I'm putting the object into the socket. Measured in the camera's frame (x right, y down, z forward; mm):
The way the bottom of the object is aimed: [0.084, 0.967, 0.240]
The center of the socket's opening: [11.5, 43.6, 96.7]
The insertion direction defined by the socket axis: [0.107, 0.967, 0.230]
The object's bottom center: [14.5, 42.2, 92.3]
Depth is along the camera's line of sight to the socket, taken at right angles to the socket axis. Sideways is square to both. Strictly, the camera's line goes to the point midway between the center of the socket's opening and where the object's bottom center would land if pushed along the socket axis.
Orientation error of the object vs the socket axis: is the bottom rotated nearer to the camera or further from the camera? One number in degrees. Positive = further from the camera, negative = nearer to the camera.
0
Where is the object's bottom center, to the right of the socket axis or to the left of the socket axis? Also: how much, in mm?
3.5 mm right
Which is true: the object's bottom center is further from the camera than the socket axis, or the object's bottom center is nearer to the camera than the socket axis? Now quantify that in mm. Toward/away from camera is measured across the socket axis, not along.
3.8 mm nearer
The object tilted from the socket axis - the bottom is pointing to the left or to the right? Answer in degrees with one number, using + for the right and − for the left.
-1
